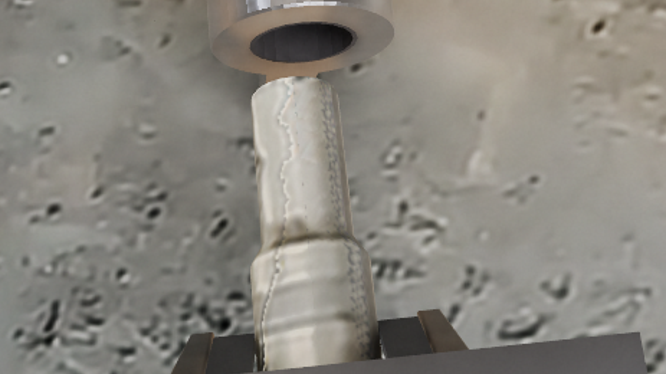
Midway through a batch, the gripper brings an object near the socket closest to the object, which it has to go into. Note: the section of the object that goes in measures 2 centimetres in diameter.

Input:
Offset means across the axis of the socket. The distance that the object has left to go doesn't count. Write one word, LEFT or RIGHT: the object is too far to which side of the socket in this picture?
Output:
LEFT
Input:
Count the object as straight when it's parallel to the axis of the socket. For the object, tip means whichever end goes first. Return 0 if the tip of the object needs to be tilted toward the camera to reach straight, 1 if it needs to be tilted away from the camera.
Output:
0
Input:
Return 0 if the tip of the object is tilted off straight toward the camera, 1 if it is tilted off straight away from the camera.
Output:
1
